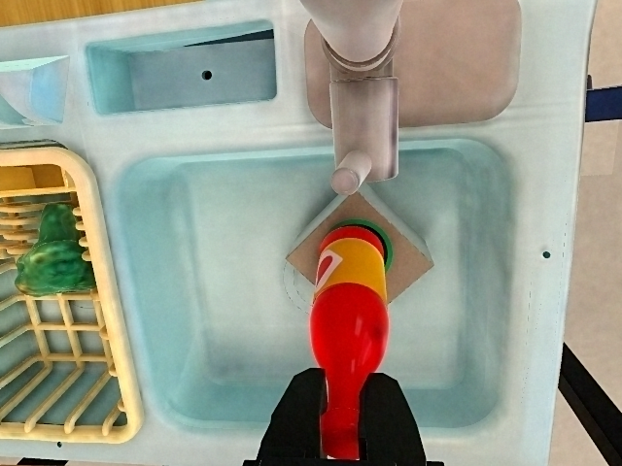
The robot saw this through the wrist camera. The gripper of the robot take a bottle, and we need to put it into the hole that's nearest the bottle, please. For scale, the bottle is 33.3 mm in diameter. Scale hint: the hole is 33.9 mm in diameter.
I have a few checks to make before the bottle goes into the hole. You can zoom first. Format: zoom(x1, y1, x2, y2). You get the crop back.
zoom(200, 176, 490, 466)
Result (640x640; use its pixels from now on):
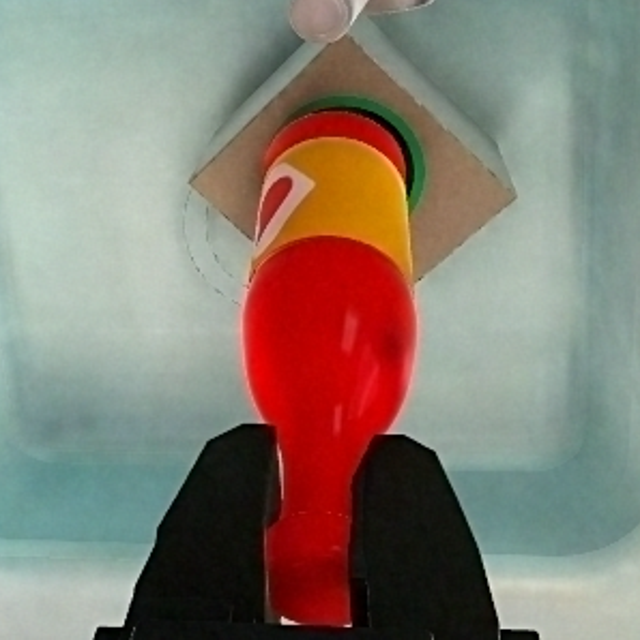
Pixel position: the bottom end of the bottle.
(334, 167)
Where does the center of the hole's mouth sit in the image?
(343, 172)
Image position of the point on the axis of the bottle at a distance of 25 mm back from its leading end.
(332, 231)
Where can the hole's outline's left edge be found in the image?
(274, 165)
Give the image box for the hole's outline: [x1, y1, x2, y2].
[274, 106, 414, 236]
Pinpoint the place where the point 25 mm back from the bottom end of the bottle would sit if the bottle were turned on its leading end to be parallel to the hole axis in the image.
(329, 206)
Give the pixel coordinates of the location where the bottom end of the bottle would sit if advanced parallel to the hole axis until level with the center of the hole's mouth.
(335, 161)
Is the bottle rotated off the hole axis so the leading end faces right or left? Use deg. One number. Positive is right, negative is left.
-2.4
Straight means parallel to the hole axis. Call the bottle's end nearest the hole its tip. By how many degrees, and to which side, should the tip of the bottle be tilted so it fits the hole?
2.4° to the right
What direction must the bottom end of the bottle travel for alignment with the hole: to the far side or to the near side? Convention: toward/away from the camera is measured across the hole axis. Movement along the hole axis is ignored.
Far side
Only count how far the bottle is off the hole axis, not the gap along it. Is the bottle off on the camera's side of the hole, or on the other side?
the camera's side
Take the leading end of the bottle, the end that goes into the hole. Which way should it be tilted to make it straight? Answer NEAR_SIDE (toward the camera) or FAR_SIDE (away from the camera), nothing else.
FAR_SIDE
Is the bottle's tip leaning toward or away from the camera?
It's leaning toward the camera.
